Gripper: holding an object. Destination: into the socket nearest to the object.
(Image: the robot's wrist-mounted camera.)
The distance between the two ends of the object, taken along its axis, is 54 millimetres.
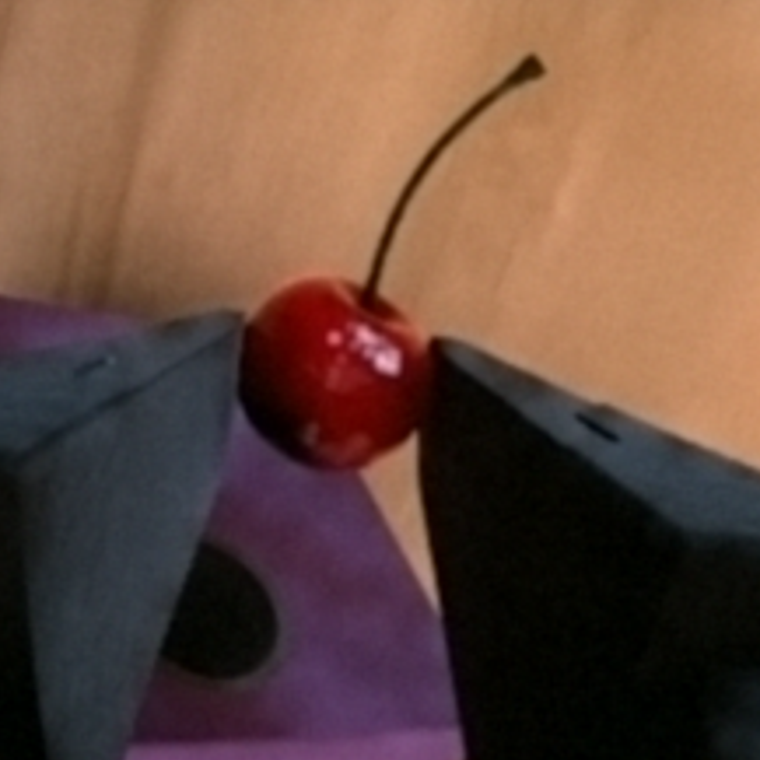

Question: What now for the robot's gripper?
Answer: Swing the object's tail end 8° toward the viewer, pivoting on its leading end. Move the object 0.22 cm away from the viewer. Then push it straight in.
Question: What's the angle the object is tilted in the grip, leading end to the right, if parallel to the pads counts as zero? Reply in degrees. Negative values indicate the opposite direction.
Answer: -20
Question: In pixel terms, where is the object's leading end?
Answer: (292, 445)
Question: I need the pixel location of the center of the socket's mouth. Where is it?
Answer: (201, 604)
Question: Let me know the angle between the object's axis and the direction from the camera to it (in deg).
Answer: 66°
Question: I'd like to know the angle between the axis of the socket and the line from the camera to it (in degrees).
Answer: 48°
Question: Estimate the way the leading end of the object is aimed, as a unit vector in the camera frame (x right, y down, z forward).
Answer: [-0.47, 0.81, 0.35]
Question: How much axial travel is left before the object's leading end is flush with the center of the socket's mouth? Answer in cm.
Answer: 3.17 cm
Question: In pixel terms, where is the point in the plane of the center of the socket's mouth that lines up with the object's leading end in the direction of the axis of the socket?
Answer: (195, 613)
